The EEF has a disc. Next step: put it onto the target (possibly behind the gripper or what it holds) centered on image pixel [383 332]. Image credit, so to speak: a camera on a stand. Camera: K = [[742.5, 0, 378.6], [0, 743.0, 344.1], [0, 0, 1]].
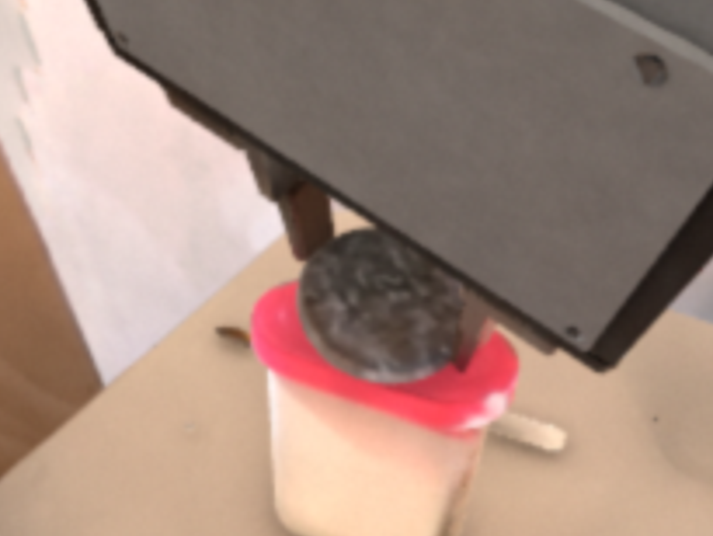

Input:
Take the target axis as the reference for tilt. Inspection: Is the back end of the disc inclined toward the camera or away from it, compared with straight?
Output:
The back end is inclined 12° toward the camera.
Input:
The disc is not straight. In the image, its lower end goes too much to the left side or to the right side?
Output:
left
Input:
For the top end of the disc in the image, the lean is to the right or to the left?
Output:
right
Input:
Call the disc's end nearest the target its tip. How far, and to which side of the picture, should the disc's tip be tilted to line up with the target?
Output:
9° to the right
